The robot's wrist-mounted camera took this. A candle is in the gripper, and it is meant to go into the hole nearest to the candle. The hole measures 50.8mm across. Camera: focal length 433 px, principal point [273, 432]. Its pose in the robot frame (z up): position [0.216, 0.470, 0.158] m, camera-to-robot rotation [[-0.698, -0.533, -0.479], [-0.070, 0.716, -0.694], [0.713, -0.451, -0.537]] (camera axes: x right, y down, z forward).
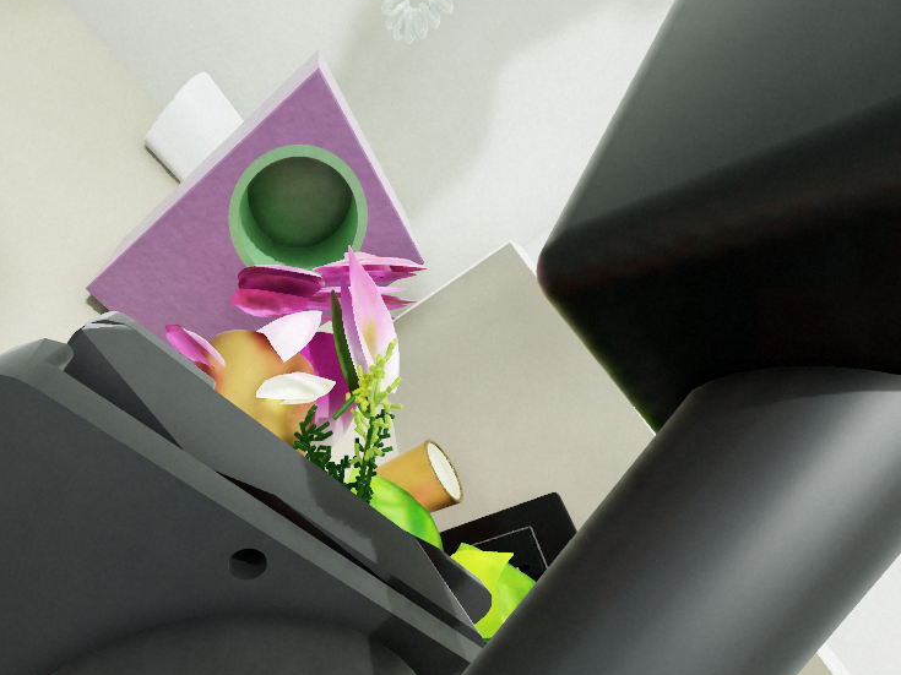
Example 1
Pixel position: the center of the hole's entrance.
[297, 225]
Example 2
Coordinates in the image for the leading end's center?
[262, 376]
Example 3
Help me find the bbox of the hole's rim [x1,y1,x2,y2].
[237, 156, 357, 281]
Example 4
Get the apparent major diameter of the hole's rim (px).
126 px
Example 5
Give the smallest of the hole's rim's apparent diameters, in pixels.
119 px
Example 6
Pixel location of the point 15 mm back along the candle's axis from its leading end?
[247, 407]
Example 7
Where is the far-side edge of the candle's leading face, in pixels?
[261, 413]
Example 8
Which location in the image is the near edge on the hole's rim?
[306, 156]
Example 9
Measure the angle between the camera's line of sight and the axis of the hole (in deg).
20.3 deg
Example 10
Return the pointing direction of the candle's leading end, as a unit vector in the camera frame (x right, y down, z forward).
[0.32, -0.78, 0.53]
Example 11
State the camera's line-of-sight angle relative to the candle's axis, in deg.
52.0 deg
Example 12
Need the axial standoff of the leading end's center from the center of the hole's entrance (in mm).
66.5 mm
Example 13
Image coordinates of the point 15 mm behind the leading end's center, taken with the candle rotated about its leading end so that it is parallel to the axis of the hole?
[258, 403]
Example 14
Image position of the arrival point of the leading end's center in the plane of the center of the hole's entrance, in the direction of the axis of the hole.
[274, 288]
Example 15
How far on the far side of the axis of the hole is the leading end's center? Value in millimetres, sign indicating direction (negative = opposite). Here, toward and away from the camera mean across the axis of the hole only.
30.1
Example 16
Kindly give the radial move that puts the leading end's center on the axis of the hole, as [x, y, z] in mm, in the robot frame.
[14.3, 0.0, 27.4]
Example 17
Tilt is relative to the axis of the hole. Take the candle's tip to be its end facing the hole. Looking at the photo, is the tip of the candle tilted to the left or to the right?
To the right.
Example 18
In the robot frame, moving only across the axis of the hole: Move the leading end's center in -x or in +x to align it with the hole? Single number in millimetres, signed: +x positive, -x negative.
14.3
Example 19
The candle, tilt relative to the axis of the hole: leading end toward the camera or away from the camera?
Toward
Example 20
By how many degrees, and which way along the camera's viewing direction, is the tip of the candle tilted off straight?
11.3° toward the camera
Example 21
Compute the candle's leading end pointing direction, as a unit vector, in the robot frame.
[-0.06, -0.95, 0.30]
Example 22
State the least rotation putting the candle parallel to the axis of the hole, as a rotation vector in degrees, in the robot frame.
[18, 0, 4]
